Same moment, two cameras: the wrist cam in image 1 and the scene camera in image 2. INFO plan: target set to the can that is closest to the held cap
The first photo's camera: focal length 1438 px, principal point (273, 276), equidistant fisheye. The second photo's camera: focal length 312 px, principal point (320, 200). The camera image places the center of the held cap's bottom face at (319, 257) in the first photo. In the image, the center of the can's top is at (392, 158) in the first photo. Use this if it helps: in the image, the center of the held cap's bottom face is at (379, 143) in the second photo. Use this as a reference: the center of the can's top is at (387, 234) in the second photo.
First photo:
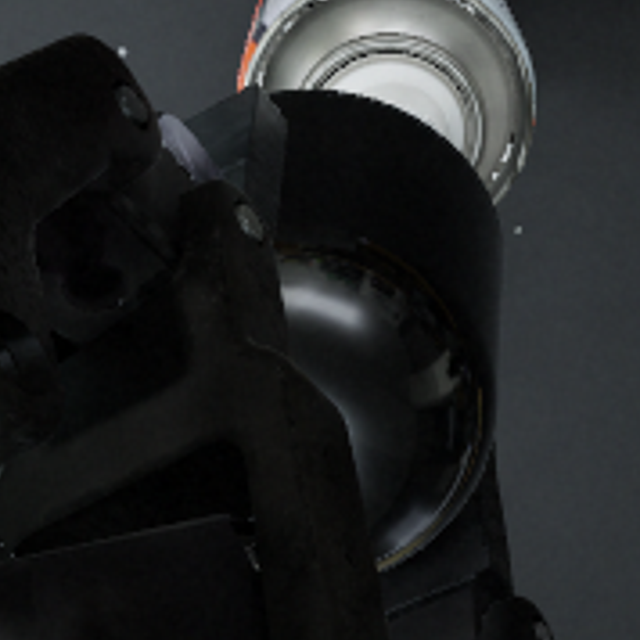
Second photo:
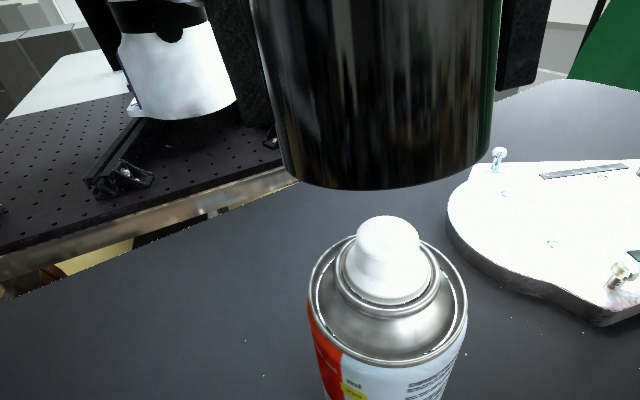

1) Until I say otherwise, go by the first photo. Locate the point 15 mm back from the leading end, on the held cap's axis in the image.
(306, 313)
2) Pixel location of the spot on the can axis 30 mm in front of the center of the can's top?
(398, 228)
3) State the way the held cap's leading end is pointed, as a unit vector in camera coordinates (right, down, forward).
[0.14, -0.51, 0.85]
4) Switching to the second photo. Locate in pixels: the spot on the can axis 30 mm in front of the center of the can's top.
(392, 138)
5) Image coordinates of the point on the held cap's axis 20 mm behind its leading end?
(373, 65)
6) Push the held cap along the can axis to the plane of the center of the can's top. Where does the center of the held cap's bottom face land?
(377, 204)
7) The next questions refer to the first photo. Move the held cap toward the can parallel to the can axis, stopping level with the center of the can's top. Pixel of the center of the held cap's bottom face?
(321, 205)
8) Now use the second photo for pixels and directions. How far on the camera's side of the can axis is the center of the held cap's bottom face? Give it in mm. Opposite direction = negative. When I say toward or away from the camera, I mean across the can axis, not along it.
-13.1
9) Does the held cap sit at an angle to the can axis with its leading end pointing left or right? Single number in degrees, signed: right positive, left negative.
5
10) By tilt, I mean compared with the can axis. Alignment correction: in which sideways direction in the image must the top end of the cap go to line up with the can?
Right
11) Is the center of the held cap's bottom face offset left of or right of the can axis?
Left
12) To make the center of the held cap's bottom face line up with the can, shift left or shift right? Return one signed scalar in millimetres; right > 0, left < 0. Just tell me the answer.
3.1
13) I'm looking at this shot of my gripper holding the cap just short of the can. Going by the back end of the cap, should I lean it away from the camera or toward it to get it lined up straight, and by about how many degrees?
Toward the camera, 8°
